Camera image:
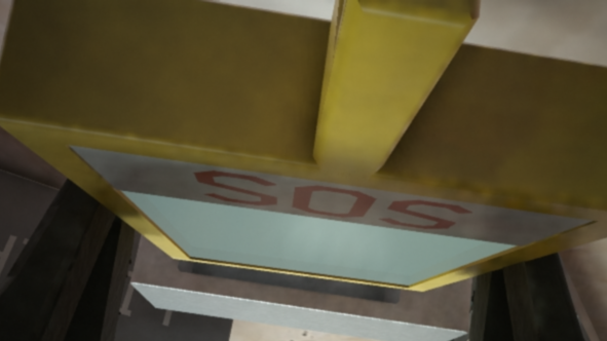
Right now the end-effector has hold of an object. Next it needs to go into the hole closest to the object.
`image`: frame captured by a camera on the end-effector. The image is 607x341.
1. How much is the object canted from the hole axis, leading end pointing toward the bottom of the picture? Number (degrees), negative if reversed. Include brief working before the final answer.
Leading end at [303, 246]
50 mm back along its center line: [314, 214]
If it were straight, that would be at [317, 188]
The difference has a component of 26.0 px toward the bottom of the picture
At about 4.71 px/mm, that's 26.0 / 4.71 = 5.5 mm
Its back end leans asin(5.5 / 50) = 6° that way, so its leading end points toward the top of the picture
So: -6
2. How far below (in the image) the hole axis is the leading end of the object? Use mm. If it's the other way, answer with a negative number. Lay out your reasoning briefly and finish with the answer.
Leading end at [303, 246], hole at [293, 261]
Gap along the axis ≈ 33.0 mm
Pushed straight in, it lands at [298, 271]
Its miss has a component of 9.4 px toward the bottom of the picture
Scale that way ≈ 3.05 px/mm
Offset = 9.4 / 3.05 = 3.1 mm
So: +3.1
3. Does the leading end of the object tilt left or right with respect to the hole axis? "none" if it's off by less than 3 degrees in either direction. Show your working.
Leading end at [303, 246]
50 mm back along its center line: [314, 214]
If it were straight, that would be at [317, 188]
The difference has a component of 2.2 px left
At about 4.93 px/mm, that's 2.2 / 4.93 = 0.4 mm
Its back end leans asin(0.4 / 50) = 0° that way
So: none
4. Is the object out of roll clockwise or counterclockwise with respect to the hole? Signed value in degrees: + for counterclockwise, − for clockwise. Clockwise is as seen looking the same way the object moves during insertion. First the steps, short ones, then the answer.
Across its leading end, its midline runs from [175, 229] to [428, 263]
Matched to the hole, that would run from [175, 226] to [428, 266]
So it's rolled about 1° counterclockwise
So: +1
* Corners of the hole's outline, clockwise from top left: [187, 218], [404, 252], [399, 304], [176, 271]
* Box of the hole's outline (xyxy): [176, 218, 404, 304]
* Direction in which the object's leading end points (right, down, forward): [-0.11, 0.16, 0.98]
